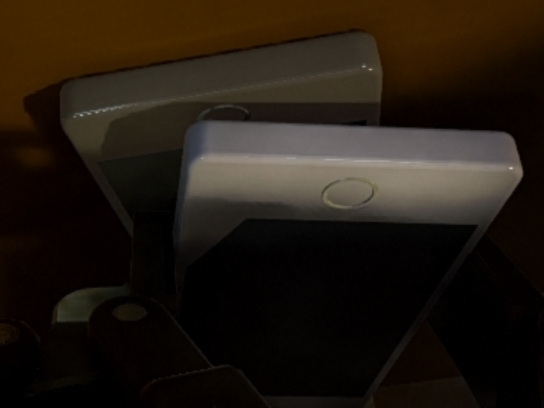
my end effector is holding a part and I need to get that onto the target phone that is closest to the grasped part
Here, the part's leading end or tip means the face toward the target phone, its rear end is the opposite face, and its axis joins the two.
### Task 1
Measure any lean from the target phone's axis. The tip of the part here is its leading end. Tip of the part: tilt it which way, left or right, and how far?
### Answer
3° to the left

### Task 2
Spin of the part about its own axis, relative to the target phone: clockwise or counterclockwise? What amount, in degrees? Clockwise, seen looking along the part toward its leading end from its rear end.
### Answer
Clockwise, 15 deg

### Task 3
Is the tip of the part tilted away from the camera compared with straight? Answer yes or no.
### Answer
yes

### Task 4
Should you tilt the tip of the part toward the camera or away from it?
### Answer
toward

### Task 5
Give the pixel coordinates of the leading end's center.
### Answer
(292, 290)

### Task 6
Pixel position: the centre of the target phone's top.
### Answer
(252, 224)

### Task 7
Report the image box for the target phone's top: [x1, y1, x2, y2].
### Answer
[52, 67, 387, 312]

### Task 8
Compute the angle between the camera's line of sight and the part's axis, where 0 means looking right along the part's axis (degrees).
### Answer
62 deg

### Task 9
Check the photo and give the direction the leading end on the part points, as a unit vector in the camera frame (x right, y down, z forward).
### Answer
[-0.01, -0.82, 0.57]

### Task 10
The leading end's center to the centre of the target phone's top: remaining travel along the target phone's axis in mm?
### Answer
15.5 mm

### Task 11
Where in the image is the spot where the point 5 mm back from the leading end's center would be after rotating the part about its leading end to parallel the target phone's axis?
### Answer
(295, 313)

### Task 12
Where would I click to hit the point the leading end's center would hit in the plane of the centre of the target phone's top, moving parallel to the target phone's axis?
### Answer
(281, 220)
